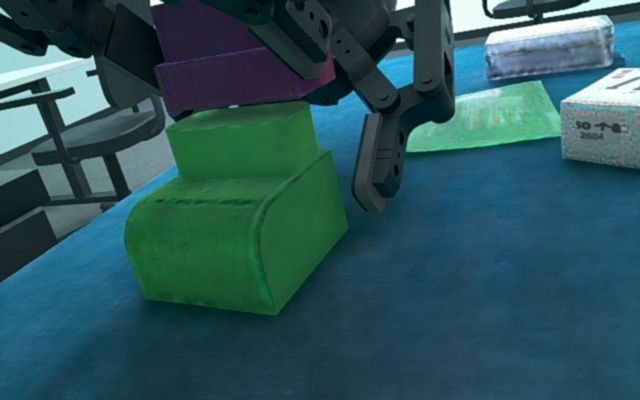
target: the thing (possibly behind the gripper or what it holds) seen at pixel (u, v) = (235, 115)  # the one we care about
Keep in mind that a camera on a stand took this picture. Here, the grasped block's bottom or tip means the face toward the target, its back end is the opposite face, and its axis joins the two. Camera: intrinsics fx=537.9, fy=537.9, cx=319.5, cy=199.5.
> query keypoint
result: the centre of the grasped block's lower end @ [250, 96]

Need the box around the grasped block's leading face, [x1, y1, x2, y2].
[166, 78, 336, 114]
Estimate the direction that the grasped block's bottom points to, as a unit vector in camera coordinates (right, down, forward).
[0.21, 0.90, 0.38]
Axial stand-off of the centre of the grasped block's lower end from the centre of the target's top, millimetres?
5.4 mm
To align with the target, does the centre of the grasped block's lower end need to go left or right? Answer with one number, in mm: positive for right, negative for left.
-7.8
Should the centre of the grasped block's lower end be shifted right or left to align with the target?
left
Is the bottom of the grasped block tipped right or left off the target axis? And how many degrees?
right, 0.2°
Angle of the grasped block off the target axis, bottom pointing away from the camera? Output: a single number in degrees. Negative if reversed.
-0.2
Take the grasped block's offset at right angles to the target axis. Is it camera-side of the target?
No.
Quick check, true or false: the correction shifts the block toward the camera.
True
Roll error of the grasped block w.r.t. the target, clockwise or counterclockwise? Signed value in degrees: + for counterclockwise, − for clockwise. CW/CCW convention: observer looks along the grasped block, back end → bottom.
-0.4
